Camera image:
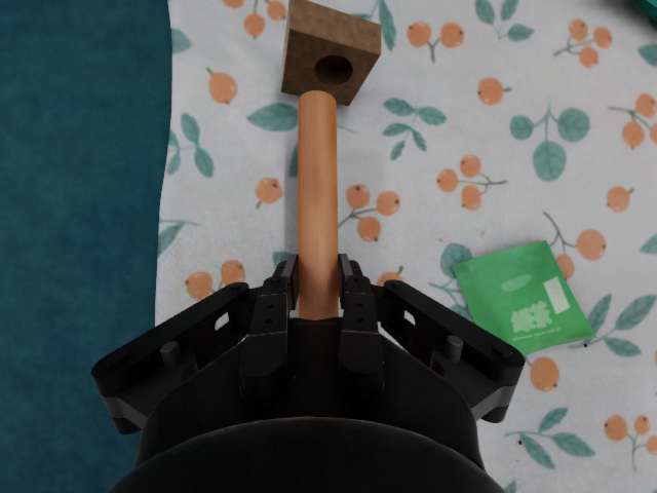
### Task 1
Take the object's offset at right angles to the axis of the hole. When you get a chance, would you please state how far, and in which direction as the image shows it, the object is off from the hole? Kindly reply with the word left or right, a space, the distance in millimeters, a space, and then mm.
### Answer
left 11.5 mm
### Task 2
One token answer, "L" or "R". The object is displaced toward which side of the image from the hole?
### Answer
L
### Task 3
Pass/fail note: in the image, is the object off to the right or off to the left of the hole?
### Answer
Off to the left
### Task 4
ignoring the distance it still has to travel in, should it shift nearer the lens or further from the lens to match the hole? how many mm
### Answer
further from the lens, 2.9 mm
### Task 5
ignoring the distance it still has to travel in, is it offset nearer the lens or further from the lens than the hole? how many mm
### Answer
nearer the lens, 2.9 mm
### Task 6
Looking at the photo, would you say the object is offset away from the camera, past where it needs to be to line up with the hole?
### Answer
No
